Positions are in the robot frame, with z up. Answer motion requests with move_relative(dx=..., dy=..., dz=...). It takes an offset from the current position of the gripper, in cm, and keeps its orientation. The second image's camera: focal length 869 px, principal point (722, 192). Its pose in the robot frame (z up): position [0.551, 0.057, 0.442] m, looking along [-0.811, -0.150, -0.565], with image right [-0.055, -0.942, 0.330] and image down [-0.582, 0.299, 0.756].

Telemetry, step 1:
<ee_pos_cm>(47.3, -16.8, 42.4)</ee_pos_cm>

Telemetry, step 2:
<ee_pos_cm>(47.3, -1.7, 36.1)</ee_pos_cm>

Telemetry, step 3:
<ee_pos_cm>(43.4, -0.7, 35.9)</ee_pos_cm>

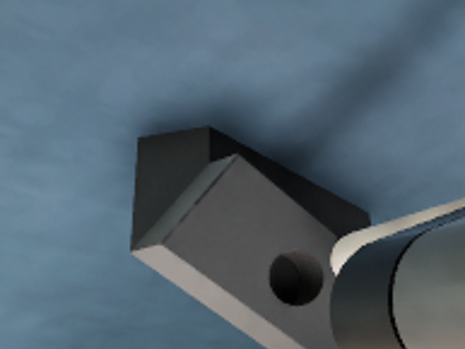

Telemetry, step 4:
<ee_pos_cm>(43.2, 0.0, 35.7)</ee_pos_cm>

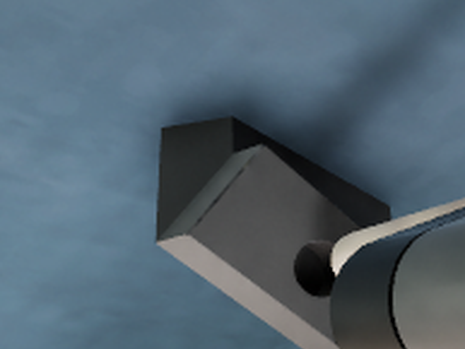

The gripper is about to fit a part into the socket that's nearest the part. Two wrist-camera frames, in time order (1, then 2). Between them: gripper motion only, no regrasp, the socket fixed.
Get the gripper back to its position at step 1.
move_relative(dx=4.1, dy=-16.8, dz=6.7)

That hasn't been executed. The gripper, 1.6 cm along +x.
move_relative(dx=1.6, dy=0.0, dz=0.0)

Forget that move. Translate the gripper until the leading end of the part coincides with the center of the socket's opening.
move_relative(dx=-0.3, dy=0.9, dz=-0.3)
